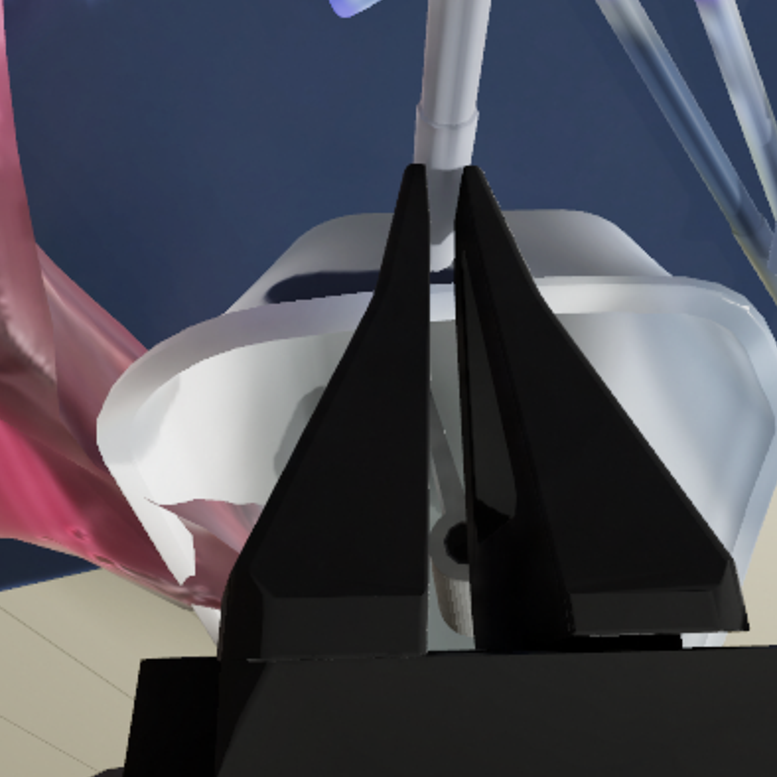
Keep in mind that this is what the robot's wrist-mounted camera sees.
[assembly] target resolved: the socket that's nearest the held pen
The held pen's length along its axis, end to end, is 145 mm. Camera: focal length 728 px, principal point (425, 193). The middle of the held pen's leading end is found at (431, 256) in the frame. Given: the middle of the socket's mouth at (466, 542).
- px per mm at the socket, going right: 3.4
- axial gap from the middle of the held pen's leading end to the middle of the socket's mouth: 109 mm
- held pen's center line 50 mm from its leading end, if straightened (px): (403, 37)
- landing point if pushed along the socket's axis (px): (466, 534)
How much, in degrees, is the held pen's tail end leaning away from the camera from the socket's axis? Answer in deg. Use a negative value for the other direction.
-14.0
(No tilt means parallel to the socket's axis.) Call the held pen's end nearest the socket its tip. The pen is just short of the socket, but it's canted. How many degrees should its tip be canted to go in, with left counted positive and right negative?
-8.0°
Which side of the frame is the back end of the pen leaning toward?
Right
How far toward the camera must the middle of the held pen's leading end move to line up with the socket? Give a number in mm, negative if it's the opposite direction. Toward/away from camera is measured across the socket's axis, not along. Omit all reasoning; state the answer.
+2
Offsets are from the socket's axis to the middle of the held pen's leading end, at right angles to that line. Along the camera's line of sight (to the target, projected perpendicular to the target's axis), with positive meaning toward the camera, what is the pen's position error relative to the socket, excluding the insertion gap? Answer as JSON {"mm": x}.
{"mm": -2}
